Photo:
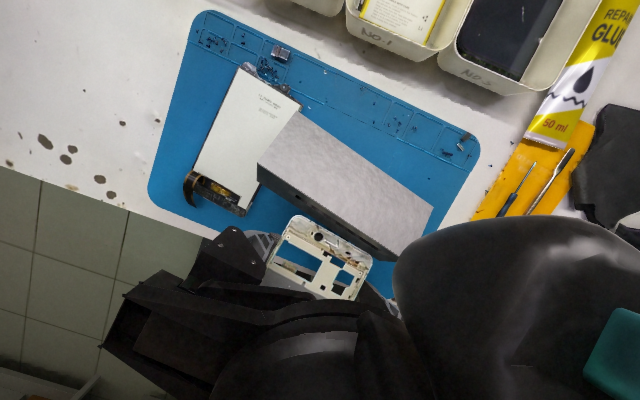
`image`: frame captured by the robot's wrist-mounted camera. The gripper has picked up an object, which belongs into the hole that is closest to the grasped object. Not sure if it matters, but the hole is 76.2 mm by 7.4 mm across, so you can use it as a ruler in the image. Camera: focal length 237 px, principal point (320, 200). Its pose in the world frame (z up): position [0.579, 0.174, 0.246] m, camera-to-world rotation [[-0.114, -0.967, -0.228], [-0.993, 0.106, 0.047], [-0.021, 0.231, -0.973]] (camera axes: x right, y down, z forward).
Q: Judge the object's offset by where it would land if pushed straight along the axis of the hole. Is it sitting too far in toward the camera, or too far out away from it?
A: Too far out away from it

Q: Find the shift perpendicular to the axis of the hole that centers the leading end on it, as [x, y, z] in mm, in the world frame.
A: [9.2, -0.2, 12.3]

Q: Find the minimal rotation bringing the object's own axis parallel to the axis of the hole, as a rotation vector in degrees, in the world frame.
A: [4, 7, -3]

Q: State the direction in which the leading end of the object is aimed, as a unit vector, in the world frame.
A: [0.74, -0.57, -0.37]

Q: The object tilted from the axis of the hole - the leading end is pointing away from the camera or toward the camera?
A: toward

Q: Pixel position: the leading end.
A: (335, 234)

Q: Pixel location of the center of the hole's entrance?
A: (338, 224)

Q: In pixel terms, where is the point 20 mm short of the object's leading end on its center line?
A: (323, 257)

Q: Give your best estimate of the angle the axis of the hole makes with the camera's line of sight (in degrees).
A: 74.6

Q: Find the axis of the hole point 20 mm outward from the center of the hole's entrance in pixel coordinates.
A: (325, 247)

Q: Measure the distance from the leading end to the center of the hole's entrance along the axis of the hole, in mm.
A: 4.8

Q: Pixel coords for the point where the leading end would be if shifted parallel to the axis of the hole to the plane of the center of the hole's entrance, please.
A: (338, 229)
